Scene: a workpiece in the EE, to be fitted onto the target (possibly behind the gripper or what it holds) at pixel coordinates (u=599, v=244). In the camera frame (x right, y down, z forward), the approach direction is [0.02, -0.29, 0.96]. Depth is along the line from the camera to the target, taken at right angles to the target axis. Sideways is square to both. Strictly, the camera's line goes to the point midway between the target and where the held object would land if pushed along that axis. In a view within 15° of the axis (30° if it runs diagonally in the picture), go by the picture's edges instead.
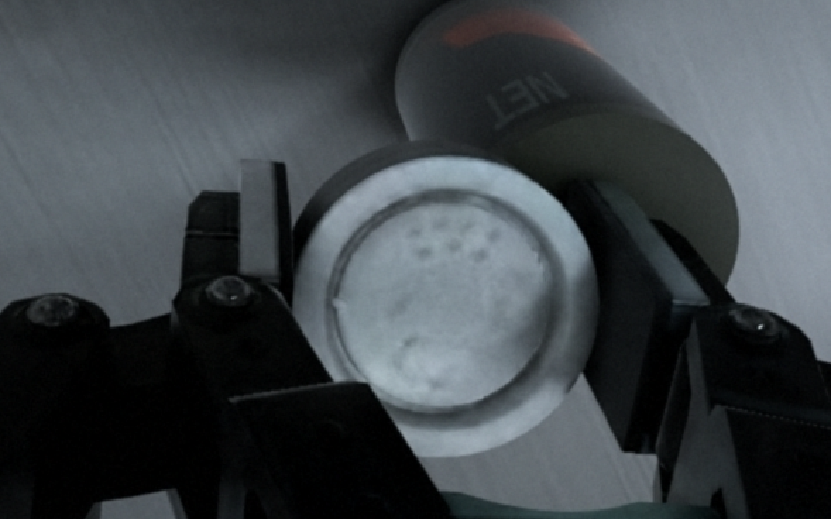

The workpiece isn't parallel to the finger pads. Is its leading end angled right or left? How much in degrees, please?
Left, 1°
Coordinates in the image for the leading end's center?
x=425, y=281
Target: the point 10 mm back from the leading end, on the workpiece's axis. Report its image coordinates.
x=440, y=304
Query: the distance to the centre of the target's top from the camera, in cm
17.6 cm
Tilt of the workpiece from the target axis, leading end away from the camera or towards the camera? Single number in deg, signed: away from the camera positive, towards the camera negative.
6
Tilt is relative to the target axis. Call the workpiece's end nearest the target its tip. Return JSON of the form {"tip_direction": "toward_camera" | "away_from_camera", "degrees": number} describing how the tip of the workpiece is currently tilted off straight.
{"tip_direction": "away_from_camera", "degrees": 6}
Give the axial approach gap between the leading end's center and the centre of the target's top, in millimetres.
8.0 mm
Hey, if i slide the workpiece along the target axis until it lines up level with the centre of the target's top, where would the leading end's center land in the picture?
x=418, y=257
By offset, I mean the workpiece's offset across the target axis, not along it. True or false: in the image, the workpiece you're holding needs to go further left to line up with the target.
False
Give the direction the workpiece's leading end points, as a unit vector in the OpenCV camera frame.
[-0.05, -0.14, 0.99]
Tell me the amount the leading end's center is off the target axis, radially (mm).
26.3 mm
